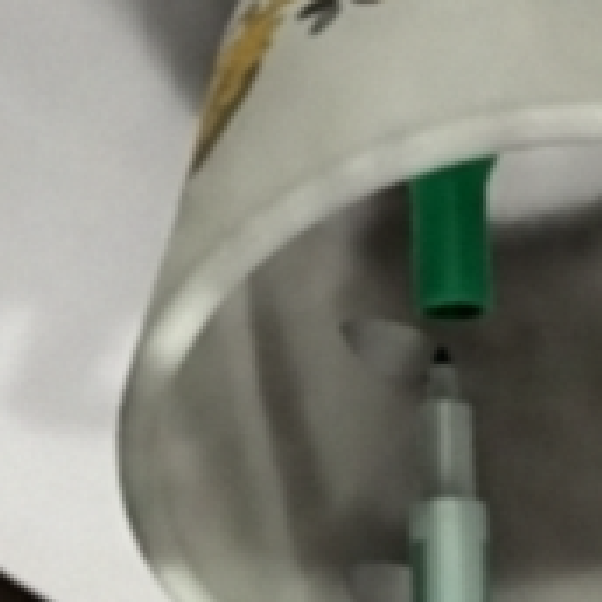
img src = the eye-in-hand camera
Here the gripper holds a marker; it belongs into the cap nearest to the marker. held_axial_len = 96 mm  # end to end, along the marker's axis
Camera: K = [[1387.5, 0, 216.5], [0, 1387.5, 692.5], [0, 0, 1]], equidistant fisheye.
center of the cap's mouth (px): (454, 311)
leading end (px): (441, 346)
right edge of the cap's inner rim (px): (481, 310)
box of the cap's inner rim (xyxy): [427, 302, 481, 319]
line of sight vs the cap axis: 71.3°
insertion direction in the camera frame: [0.00, -1.00, 0.05]
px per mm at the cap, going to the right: 7.5
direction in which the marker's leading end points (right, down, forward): [0.00, -1.00, 0.08]
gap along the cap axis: 6.0 mm
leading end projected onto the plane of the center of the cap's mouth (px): (439, 303)
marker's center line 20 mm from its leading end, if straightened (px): (446, 496)
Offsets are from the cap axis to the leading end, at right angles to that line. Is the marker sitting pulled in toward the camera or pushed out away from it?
Pulled in toward the camera, 3.5 mm.
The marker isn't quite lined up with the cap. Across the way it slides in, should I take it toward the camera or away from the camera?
away
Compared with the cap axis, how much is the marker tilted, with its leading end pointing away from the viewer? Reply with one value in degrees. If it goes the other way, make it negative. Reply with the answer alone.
1.6
